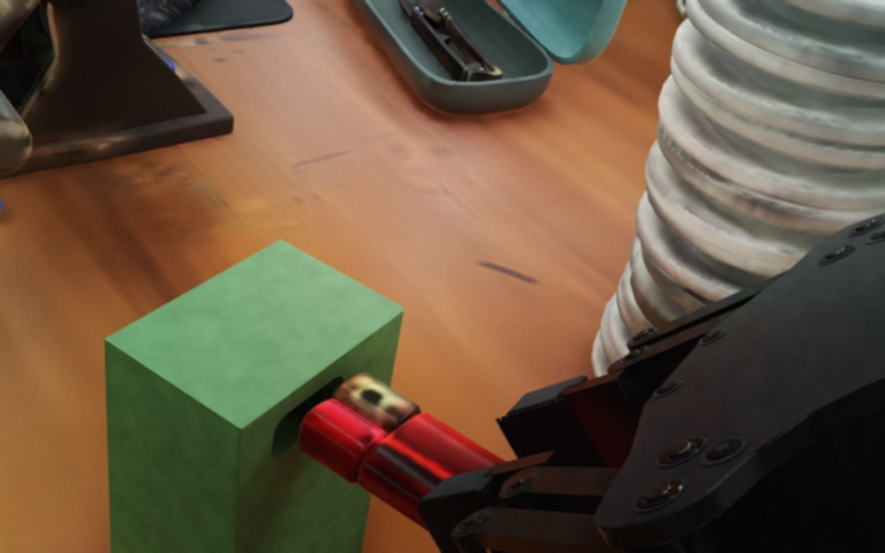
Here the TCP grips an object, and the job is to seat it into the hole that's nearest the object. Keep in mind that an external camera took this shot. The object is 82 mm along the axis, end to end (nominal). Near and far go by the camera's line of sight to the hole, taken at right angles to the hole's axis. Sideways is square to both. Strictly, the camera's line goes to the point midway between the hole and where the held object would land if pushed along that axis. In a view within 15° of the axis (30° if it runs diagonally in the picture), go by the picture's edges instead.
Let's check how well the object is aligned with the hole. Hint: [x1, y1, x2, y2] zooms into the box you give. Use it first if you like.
[220, 243, 530, 553]
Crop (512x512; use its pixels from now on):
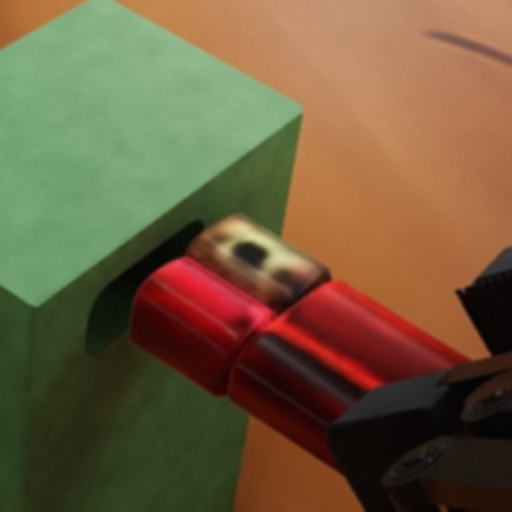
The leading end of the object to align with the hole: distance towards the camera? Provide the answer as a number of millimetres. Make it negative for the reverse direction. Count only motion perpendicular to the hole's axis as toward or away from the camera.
0.6
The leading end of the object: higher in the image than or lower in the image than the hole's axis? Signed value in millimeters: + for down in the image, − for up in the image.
-3.8
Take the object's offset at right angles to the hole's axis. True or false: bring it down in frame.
True
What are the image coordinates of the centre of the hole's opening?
(146,285)
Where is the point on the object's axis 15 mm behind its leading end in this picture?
(275,329)
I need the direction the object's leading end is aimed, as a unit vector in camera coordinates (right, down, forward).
[-0.81, -0.44, 0.39]
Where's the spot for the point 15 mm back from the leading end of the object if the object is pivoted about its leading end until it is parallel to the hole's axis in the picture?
(276,329)
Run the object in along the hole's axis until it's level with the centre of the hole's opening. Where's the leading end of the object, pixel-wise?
(165,260)
